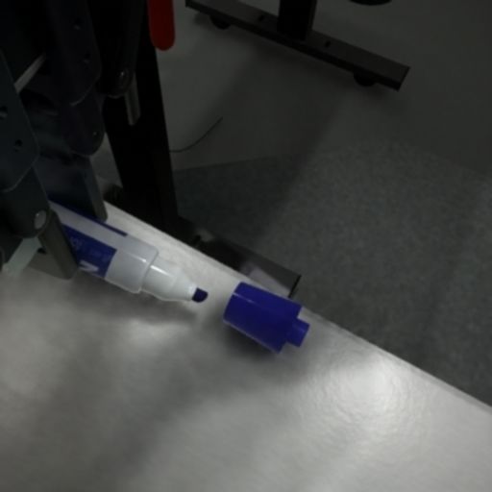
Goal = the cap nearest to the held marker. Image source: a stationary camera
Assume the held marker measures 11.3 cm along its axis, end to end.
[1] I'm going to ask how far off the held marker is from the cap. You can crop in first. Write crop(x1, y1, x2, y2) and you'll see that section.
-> crop(140, 200, 300, 360)
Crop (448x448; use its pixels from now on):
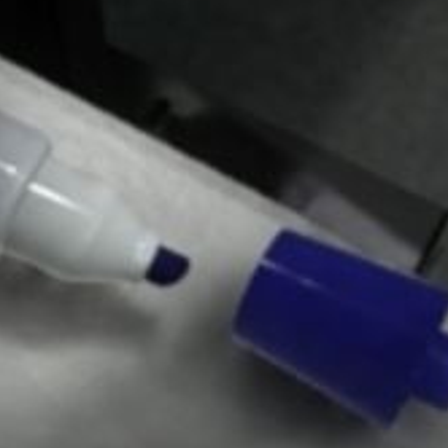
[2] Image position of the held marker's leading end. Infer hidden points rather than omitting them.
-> (186, 273)
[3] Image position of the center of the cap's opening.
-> (258, 282)
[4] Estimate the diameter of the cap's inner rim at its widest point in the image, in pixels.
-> 106 px
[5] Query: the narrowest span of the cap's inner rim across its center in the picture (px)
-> 16 px
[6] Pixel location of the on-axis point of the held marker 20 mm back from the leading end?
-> (39, 203)
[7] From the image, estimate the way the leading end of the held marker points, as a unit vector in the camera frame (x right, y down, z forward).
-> [0.89, 0.44, 0.10]
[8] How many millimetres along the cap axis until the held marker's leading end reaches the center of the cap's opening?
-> 7.8 mm
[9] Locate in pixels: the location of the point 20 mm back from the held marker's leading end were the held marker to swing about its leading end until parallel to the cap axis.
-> (47, 204)
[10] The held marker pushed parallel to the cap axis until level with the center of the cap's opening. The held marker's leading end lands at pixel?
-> (242, 300)
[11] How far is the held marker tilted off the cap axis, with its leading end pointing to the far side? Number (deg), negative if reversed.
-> 16.0
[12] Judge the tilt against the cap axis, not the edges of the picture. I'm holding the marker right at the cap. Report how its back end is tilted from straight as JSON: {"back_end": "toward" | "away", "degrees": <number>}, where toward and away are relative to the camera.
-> {"back_end": "toward", "degrees": 16.0}
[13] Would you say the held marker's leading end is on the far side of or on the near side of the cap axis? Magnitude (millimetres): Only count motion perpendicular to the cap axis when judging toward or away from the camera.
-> Hard to tell from this view: somewhere between 13.0 mm to the near side and 3.0 mm to the near side. I'd look again from closer, or from another side.
